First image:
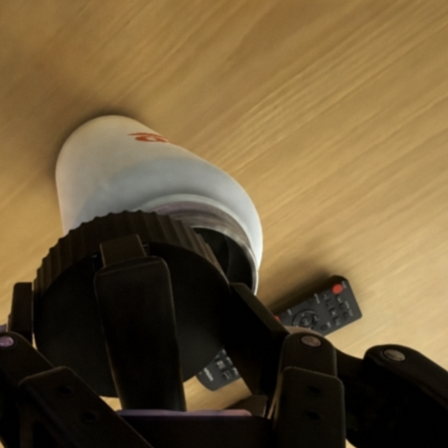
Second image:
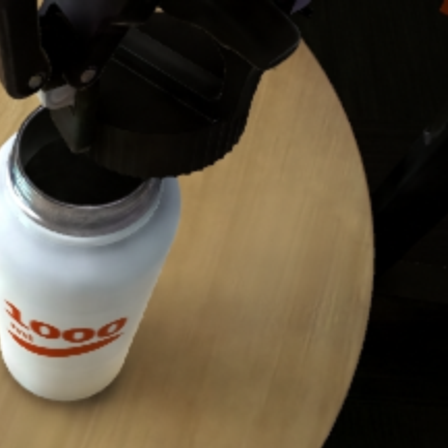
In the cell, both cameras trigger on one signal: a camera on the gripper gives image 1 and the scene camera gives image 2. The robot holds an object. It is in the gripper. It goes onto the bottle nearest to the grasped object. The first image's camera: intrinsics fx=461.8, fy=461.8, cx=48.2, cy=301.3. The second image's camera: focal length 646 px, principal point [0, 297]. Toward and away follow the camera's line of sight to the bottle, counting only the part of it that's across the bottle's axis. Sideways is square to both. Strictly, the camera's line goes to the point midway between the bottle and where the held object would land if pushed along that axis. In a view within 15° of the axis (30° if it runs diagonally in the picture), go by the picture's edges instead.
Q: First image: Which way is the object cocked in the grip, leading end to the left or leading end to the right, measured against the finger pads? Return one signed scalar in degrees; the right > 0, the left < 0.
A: 0
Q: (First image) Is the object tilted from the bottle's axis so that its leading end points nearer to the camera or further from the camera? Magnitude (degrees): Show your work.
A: If it were straight, the object would be seen about 28° from end-on
It's seen about 37° from end-on
Its rear end leans 37 - 28 = 9° further from the camera, so its leading end points nearer to the camera
So: nearer, 9°
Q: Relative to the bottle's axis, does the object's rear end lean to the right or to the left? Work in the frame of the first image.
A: left
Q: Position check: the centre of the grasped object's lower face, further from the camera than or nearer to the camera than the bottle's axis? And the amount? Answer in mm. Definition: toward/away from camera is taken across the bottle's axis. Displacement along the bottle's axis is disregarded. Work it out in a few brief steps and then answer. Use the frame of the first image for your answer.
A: The first image: leading end at [123, 294], bottle at [186, 291]
The second image: leading end at [153, 113], bottle at [85, 148]
Let g be the gap along the axis, d the offset away from the first image's camera, and s the offset to the right in the first image
s ≈ -21.3 mm
In the first image it looks -11.1 mm out along the axis: 0.52 g + 0.85 d + 0.09 s = -11.1
In the second image it looks 24.6 mm across the axis (right is positive): -0.9 d - 0.44 s = 24.6
Solving: g = 10.0 mm, d = -16.9 mm
So: nearer, 16.9 mm
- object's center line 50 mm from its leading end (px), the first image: [149, 395]
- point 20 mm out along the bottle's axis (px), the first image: [201, 315]
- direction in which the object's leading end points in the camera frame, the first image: [-0.02, -0.59, 0.80]
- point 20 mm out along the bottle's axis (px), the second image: [89, 115]
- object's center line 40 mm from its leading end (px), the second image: [163, 22]
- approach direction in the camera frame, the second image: [0.05, 0.40, 0.92]
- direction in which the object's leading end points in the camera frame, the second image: [0.12, 0.53, 0.84]
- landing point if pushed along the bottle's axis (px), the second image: [149, 130]
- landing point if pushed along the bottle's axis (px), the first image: [119, 282]
